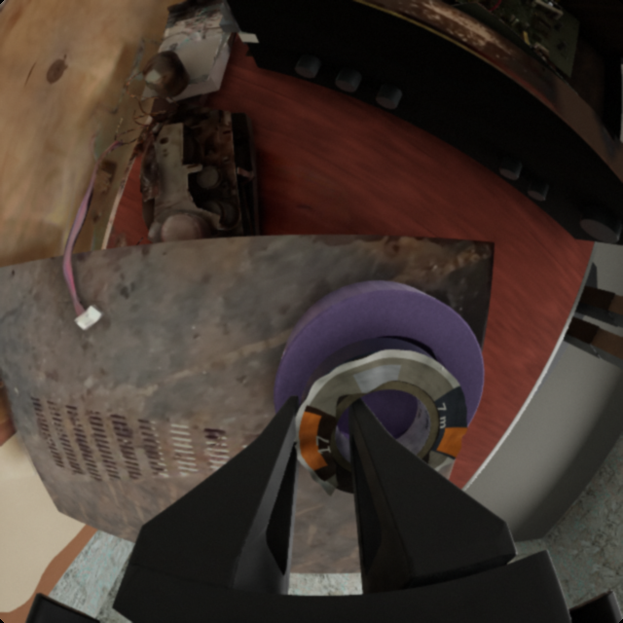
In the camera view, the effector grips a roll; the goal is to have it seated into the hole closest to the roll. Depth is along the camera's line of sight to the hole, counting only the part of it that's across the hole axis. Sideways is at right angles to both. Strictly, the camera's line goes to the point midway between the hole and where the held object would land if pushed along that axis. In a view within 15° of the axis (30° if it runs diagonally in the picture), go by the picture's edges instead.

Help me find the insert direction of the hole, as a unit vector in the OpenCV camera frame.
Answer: [0.03, -0.22, 0.97]

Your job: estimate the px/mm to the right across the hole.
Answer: 2.2

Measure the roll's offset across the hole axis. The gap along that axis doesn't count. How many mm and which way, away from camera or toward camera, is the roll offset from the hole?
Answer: 7 mm toward the camera.

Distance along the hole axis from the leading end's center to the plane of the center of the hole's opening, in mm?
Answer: 16 mm

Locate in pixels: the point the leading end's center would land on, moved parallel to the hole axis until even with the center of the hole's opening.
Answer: (370, 392)

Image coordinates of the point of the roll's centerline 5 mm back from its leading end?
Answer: (378, 416)

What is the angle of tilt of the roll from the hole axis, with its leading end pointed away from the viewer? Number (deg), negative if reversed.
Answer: 4

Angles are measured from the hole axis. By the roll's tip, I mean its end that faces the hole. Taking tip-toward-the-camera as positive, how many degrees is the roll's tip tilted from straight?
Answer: -4 degrees

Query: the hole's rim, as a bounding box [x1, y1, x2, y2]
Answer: [316, 335, 449, 454]

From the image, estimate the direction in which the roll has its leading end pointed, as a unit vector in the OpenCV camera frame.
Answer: [0.05, -0.15, 0.99]

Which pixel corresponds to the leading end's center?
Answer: (376, 410)
